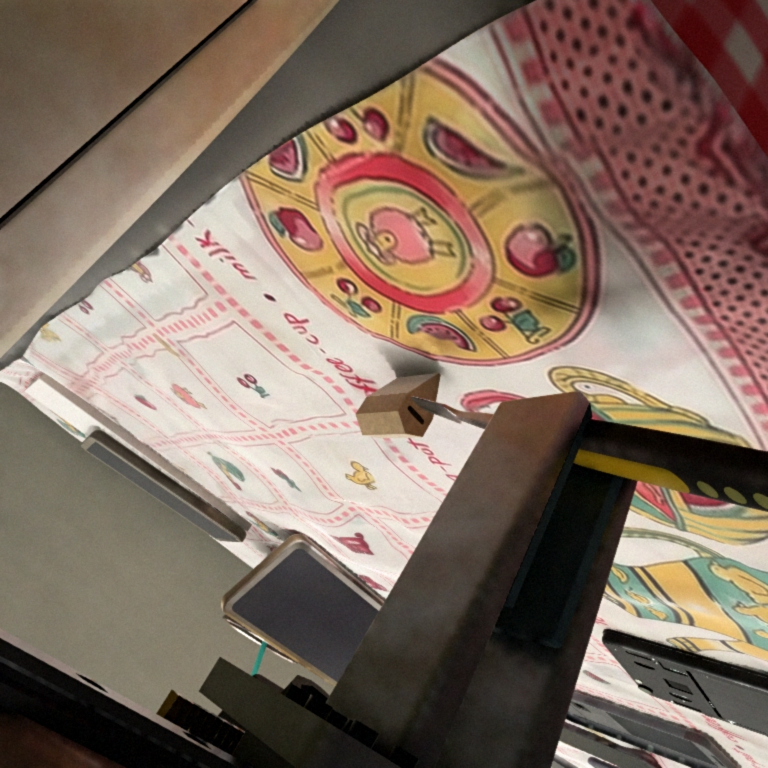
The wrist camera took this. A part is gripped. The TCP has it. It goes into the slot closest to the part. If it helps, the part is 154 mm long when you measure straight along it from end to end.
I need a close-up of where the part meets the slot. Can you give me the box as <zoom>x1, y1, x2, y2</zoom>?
<zoom>380, 340, 500, 460</zoom>
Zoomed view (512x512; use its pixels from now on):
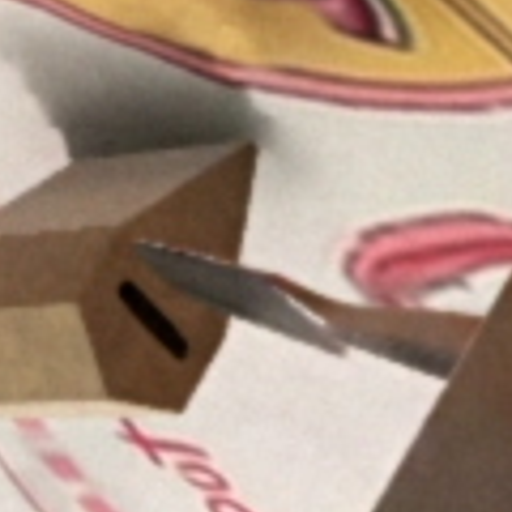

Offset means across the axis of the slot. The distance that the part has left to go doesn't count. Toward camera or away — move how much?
4.3 mm away from the camera.

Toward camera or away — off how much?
4.3 mm toward the camera.

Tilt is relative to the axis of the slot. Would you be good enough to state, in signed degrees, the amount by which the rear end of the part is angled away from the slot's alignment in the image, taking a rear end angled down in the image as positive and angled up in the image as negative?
+8°

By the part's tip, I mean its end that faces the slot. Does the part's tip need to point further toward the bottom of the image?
Yes

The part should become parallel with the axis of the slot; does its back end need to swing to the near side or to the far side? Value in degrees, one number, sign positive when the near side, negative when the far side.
-13

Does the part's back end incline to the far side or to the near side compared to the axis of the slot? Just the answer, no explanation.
Near side

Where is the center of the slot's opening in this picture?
(153, 320)

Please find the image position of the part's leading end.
(151, 268)

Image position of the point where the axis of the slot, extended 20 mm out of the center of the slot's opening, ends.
(342, 308)

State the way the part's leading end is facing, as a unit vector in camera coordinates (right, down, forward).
[-0.43, -0.07, 0.90]

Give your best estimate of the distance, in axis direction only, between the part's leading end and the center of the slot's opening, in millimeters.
5.0

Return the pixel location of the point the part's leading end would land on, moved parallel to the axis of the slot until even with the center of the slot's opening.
(107, 272)

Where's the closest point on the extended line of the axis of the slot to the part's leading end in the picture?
(198, 317)

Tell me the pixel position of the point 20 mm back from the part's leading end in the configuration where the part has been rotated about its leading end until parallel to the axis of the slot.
(346, 252)
